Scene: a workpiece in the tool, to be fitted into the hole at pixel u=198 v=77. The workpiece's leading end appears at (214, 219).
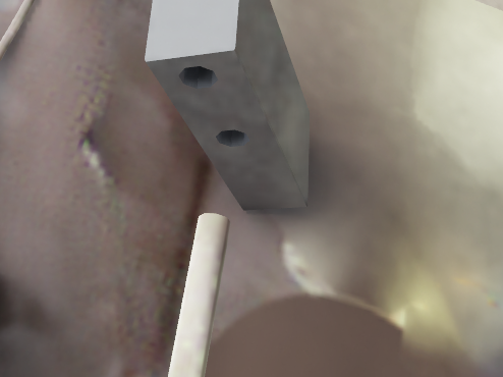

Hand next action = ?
Swing the workpiece's tail end 5° right, pivoting on its leading end. Shift the workpiece 5.3 mm left and 8.2 mm away from the camera. Then slide it straight in.
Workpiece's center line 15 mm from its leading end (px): (199, 304)
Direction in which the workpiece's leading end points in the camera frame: [0.17, -0.91, 0.38]
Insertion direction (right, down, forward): [0.07, -0.91, 0.40]
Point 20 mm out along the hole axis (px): (189, 167)
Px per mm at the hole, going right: 5.0
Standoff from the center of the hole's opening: 33.6 mm
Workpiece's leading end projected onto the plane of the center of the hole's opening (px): (227, 55)
